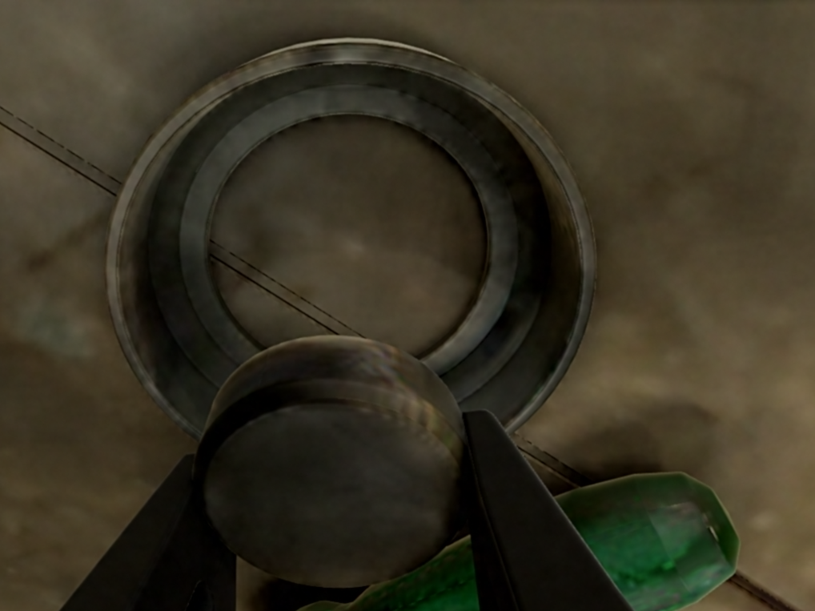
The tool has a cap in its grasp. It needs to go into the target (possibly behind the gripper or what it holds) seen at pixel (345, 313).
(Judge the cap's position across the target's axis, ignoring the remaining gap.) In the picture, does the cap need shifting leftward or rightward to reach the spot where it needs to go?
It needs shifting rightward.

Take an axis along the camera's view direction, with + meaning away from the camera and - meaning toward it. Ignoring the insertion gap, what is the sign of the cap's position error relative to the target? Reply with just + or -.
+

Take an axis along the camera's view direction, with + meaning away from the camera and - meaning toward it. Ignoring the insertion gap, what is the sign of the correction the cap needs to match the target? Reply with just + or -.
-

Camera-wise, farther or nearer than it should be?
Farther
